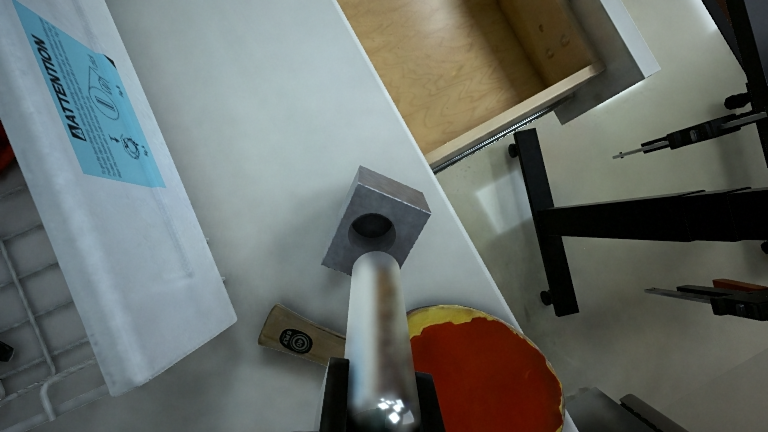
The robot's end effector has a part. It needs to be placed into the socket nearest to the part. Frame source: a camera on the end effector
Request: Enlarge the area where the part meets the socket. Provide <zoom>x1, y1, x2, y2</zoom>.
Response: <zoom>200, 142, 490, 432</zoom>
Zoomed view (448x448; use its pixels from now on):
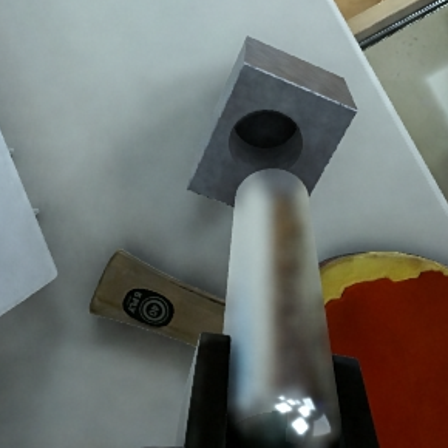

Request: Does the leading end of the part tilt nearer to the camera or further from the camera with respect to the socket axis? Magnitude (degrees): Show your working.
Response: If it were straight, the part would be seen about 33° from end-on
It's seen about 34° from end-on
Its rear end leans 34 - 33 = 1° further from the camera, so its leading end points nearer to the camera
So: nearer, 1 degree

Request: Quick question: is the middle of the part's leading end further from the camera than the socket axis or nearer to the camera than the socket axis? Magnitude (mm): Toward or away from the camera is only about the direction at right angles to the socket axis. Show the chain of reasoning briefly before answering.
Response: Leading end at [271, 198], socket at [265, 143]
Gap along the axis ≈ 19.5 mm
Pushed straight in, it lands at [271, 170]
Its miss has a component of 26.8 px further from the camera
Scale that way ≈ 2.28 px/mm
Offset = 26.8 / 2.28 = 11.8 mm
So: further, 11.8 mm
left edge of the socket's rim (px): [228, 144]
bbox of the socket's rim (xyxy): [228, 109, 302, 176]
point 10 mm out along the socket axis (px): [265, 156]
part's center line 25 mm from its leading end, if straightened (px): [273, 242]
